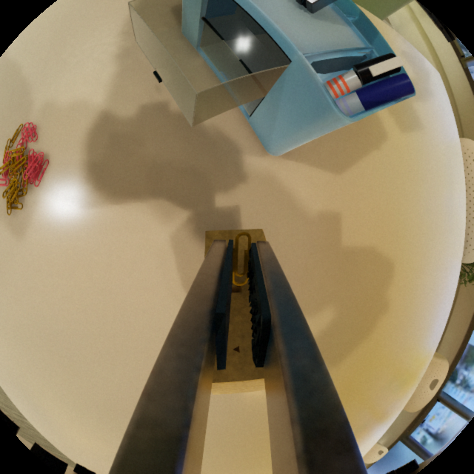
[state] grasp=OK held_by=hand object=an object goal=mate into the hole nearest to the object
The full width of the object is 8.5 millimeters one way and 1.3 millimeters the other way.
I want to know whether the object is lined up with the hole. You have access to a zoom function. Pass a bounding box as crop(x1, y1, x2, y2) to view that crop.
crop(200, 230, 300, 330)
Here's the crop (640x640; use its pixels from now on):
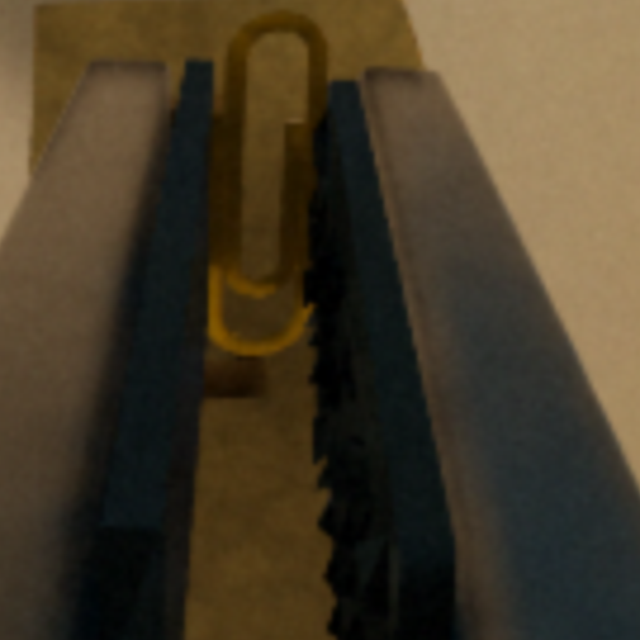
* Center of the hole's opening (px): [199, 381]
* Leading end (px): [255, 354]
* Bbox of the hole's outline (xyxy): [129, 358, 268, 403]
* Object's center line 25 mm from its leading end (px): [267, 71]
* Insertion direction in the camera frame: [-0.03, 0.77, 0.64]
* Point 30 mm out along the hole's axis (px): [203, 96]
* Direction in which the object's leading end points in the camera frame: [-0.02, 0.88, 0.47]
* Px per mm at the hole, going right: 12.8
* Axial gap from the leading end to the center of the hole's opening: 2.8 mm
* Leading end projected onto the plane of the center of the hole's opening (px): [254, 374]
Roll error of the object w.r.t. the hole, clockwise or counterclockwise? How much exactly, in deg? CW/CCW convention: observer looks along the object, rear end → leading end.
Counterclockwise, 2°
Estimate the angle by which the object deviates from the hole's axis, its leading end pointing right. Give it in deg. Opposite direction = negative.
1
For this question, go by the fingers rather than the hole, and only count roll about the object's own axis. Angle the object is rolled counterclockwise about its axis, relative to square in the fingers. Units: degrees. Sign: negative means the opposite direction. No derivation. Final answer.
9
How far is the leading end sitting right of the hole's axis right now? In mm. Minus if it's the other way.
4.3
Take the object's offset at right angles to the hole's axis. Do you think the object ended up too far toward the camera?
No
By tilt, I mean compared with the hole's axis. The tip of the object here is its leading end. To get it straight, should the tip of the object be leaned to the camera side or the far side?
Lean it 11° to the far side.
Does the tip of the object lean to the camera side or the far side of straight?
It leans to the camera side, by 11°.
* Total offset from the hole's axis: 4.4 mm
